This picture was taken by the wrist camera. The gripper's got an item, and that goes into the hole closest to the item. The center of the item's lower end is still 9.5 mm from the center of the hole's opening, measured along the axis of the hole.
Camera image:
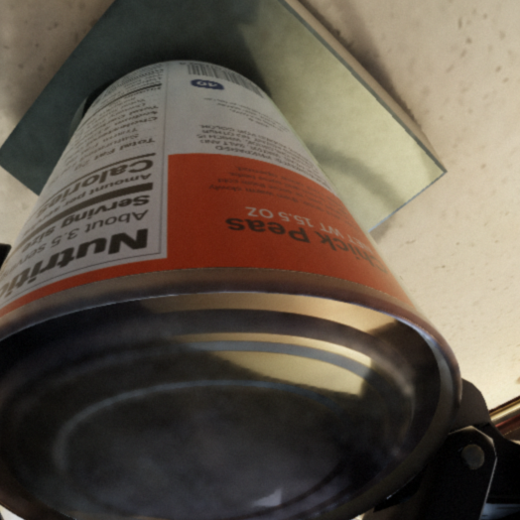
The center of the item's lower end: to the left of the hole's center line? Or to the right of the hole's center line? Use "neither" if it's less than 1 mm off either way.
right

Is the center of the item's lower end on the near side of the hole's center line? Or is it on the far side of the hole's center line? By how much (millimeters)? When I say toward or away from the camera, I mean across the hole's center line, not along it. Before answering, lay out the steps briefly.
Leading end at (183, 168), hole at (166, 165)
Gap along the axis ≈ 9.5 mm
Pushed straight in, it lands at (186, 153)
Its miss has a component of 17.0 px to the near side
Scale that way ≈ 2.31 px/mm
Offset = 17.0 / 2.31 = 7.4 mm
Answer: near side, 7.4 mm

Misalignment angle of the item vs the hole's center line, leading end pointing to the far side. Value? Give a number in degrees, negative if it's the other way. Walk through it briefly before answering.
If it were straight, the item would be seen about 35° from end-on
It's seen about 24° from end-on
Its back end leans 35 - 24 = 11° to the near side, so its leading end points to the far side
Answer: 11

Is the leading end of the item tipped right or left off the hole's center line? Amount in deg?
left, 6°
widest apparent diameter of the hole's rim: 206 px
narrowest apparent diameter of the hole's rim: 170 px
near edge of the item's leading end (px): (208, 61)
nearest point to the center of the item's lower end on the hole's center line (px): (162, 180)
